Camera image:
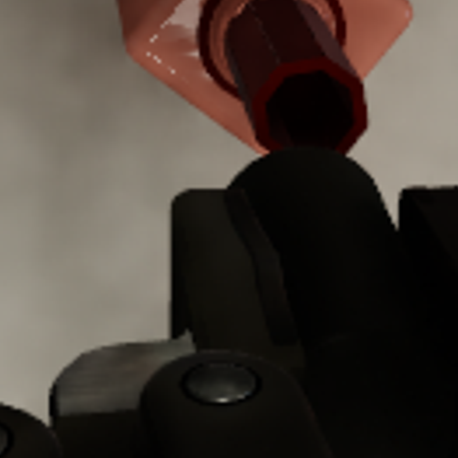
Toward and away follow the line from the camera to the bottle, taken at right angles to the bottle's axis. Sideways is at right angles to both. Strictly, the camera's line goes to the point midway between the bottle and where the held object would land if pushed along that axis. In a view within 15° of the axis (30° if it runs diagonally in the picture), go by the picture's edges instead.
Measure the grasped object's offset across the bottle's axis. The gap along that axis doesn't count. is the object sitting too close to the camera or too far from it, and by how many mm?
too far from the camera, 5.6 mm

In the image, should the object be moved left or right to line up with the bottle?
Right

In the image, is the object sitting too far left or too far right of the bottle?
Left

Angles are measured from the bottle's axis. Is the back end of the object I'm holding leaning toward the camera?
No.

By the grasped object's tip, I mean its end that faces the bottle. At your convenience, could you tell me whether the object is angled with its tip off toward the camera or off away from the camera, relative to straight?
Toward

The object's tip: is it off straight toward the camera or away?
Toward, by 7°.
